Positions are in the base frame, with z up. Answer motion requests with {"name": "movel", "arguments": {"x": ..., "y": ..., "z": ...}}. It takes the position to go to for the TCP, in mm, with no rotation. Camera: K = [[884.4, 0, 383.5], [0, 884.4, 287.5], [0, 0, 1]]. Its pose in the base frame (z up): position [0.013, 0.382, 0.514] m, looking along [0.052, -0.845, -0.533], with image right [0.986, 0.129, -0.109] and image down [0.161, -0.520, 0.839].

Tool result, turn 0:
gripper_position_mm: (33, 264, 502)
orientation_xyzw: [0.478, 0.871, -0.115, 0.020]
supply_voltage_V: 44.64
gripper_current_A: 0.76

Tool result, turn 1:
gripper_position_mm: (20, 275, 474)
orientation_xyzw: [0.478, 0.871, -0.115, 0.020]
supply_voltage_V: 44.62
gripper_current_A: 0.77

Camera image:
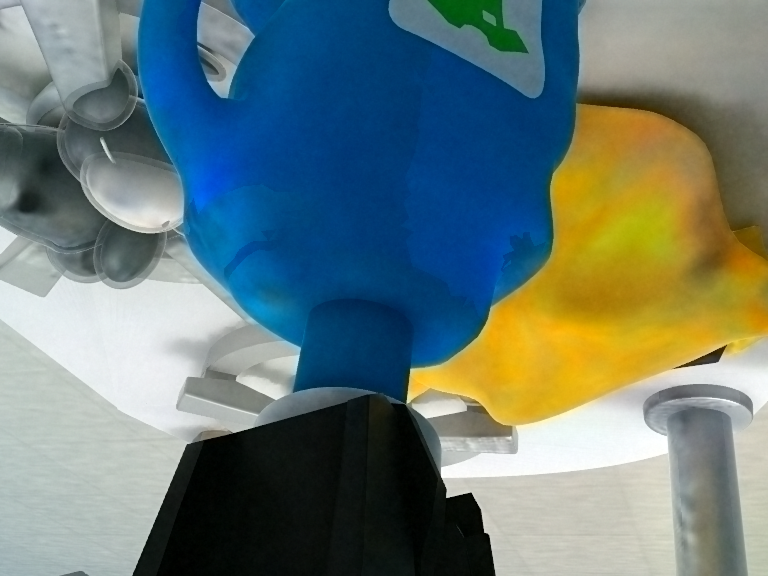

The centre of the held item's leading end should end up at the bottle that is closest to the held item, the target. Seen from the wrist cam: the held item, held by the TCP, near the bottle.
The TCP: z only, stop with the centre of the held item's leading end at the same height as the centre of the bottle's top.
{"name": "movel", "arguments": {"x": 20, "y": 275, "z": 469}}

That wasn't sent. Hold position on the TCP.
{"name": "movel", "arguments": {"x": 20, "y": 275, "z": 474}}

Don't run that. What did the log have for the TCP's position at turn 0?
(33, 264, 502)
